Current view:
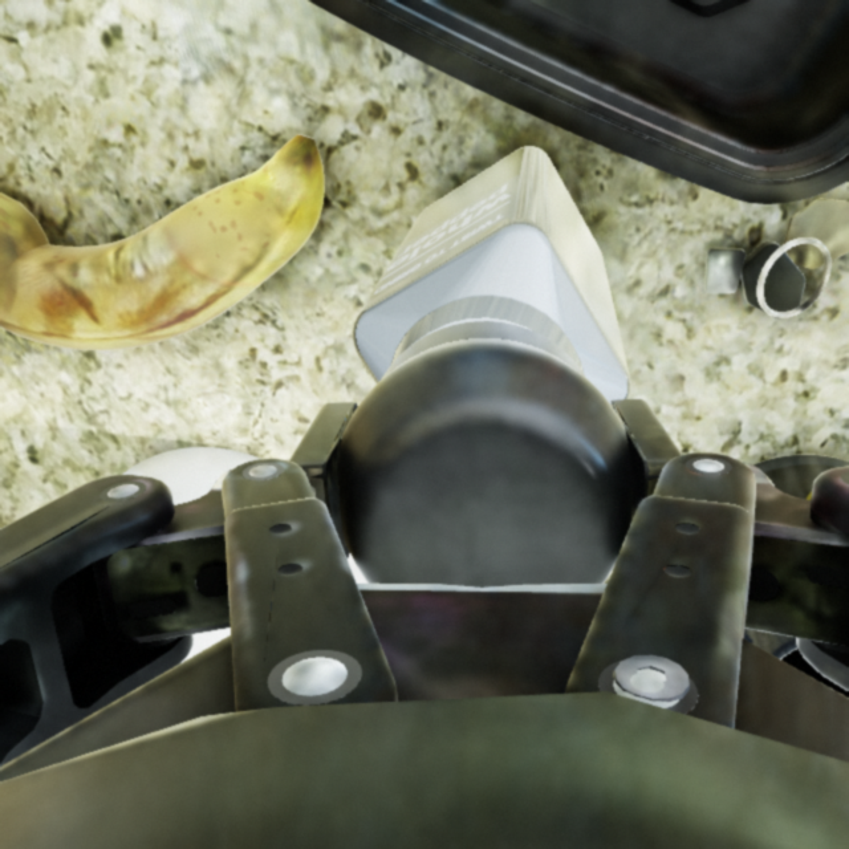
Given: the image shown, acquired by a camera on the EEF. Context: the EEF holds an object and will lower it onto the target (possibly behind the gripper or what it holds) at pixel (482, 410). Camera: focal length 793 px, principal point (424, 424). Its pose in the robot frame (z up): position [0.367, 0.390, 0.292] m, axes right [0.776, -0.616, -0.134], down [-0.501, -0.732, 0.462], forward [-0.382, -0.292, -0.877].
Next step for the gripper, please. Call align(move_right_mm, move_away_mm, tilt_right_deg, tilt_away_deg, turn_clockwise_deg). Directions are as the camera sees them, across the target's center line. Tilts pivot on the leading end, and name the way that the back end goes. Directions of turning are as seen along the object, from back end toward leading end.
align(-0.8, -1.7, -4, 6, 0)

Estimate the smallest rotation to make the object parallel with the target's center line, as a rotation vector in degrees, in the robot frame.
[2, -7, 0]

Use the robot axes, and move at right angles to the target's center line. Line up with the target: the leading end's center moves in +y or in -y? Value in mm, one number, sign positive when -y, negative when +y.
-1.7

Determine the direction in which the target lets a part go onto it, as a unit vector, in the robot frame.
[0.00, 0.00, -1.00]

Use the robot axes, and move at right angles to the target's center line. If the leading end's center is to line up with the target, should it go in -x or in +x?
+x

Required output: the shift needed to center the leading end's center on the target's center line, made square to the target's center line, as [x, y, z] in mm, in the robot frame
[0.6, 1.7, 0.0]

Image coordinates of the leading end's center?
(482, 430)

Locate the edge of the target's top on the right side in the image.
(581, 425)

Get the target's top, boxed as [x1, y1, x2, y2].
[385, 317, 582, 494]

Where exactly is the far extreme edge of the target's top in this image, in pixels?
(469, 493)

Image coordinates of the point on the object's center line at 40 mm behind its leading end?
(484, 526)

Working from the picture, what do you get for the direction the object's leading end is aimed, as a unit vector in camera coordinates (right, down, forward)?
[0.06, -0.38, 0.92]

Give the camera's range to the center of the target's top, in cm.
16.9 cm

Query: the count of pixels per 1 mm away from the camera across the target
4.2

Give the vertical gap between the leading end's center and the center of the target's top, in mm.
5.7 mm

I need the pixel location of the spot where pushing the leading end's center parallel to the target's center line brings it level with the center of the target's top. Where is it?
(484, 418)
